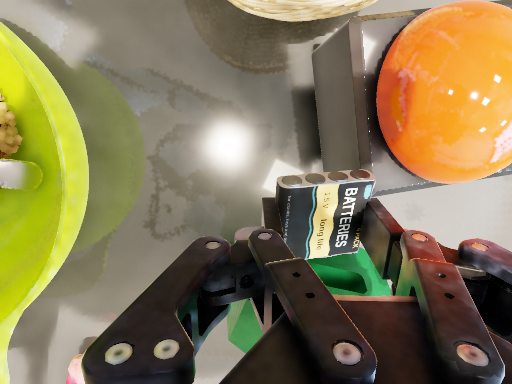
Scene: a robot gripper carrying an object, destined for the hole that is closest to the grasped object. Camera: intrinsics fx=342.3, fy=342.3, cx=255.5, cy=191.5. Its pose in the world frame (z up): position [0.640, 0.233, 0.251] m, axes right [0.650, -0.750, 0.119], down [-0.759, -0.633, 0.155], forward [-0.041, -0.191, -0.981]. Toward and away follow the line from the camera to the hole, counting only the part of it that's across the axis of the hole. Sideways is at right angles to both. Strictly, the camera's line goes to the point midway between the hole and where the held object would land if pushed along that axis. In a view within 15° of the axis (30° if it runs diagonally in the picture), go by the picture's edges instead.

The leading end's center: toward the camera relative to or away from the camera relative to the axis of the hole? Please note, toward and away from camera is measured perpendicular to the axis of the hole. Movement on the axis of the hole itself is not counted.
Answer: away
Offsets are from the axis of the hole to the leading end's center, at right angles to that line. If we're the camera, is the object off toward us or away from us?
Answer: away from us
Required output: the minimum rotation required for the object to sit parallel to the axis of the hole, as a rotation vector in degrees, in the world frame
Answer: [9, -2, -13]
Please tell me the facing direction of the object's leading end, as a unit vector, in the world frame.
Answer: [-0.69, -0.62, -0.37]
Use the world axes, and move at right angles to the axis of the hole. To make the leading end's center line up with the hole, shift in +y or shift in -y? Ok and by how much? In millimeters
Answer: -y, 7 mm
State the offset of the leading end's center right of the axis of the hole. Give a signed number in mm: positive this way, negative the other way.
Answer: -9
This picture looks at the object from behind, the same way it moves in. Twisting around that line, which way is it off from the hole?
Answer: Counterclockwise.
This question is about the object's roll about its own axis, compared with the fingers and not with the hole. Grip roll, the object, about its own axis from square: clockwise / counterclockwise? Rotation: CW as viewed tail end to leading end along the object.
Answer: counterclockwise
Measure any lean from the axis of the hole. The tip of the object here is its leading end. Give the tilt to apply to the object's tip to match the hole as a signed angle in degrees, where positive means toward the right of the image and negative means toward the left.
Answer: -16°
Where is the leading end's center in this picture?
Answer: [315, 251]
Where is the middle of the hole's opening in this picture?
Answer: [322, 274]
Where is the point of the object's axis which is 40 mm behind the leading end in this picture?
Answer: [326, 182]
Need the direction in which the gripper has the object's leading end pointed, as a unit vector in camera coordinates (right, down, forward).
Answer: [-0.03, 0.86, 0.51]
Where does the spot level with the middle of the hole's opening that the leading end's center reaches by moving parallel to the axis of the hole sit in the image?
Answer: [310, 261]
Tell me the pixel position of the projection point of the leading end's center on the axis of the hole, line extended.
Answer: [328, 265]
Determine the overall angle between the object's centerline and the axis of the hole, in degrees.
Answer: 16 deg
